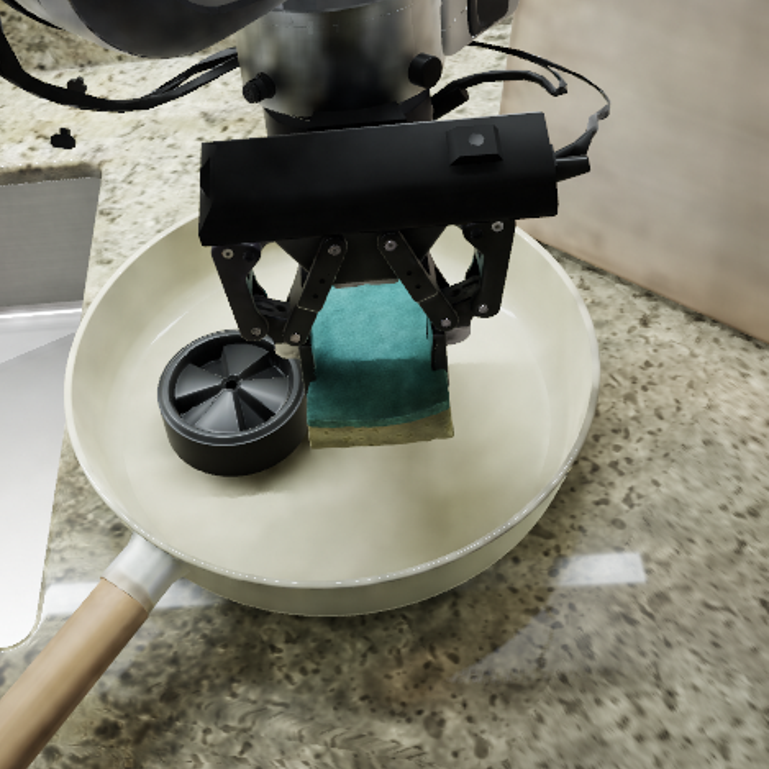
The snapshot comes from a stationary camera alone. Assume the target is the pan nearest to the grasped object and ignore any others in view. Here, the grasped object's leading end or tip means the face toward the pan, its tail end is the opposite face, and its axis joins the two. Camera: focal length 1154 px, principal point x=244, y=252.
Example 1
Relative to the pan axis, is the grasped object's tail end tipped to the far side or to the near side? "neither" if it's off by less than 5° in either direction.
neither
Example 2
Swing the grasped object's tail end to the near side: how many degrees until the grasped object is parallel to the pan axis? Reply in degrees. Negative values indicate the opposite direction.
0
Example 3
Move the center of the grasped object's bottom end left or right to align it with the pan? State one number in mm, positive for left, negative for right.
25.8
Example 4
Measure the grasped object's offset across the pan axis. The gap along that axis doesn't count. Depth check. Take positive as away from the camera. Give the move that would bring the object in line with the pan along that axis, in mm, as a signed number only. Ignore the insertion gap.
+11.8
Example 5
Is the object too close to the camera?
Yes.
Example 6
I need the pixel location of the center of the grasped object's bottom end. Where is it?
x=373, y=358
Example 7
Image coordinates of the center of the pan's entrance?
x=324, y=349
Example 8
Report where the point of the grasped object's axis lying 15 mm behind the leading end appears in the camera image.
x=372, y=339
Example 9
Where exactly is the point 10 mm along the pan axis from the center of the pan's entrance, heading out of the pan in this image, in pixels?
x=322, y=337
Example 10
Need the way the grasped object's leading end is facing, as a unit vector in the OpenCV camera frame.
[0.13, 0.72, 0.68]
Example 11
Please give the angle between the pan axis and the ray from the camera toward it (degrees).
42
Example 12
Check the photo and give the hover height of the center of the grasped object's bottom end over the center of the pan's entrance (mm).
2.4
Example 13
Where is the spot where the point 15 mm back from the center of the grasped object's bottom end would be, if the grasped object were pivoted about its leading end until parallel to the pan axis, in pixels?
x=372, y=339
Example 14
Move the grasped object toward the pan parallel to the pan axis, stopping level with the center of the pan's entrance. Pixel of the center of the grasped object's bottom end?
x=373, y=361
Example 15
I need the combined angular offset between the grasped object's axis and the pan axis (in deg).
0
